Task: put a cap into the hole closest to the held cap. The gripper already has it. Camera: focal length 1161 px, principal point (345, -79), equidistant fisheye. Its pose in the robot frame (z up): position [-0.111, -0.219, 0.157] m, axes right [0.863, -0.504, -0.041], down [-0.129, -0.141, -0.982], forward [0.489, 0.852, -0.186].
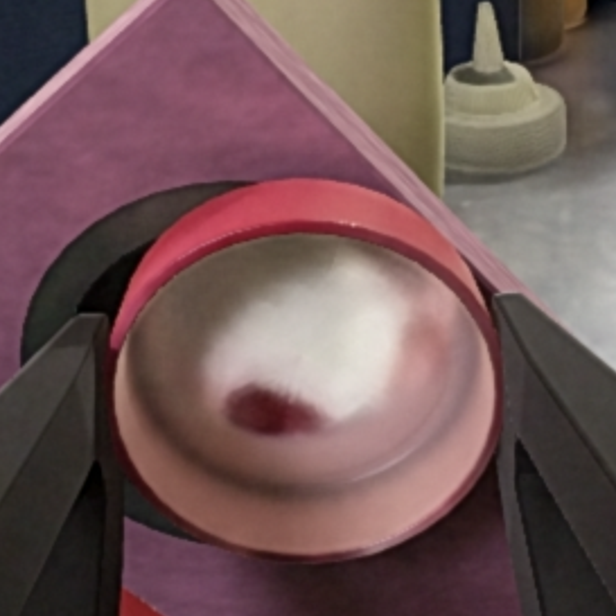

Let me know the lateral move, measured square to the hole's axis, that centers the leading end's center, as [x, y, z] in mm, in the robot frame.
[-6.3, 3.3, -7.4]
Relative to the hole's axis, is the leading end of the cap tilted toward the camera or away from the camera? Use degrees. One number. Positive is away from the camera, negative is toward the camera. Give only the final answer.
+4
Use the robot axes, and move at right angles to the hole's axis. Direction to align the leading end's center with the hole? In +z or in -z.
-z
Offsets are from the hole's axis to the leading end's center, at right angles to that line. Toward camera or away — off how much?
8 mm toward the camera.
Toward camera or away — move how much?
8 mm away from the camera.
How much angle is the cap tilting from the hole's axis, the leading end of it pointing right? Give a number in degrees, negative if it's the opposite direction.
0
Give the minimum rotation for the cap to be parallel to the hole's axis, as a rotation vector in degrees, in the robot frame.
[4, -2, 0]
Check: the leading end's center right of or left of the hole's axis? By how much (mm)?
6 mm right
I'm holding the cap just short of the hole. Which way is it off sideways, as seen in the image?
Right.
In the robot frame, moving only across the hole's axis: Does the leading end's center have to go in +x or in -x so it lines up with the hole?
-x
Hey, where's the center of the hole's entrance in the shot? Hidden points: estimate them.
(241, 383)
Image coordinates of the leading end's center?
(302, 339)
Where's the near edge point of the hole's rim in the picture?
(243, 223)
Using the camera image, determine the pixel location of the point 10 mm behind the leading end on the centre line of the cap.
(304, 386)
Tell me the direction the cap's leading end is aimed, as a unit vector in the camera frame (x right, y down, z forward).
[-0.05, -0.11, 0.99]
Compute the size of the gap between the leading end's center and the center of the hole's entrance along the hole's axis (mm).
3
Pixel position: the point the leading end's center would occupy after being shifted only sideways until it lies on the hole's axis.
(240, 400)
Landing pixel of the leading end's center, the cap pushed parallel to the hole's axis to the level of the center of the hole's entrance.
(302, 323)
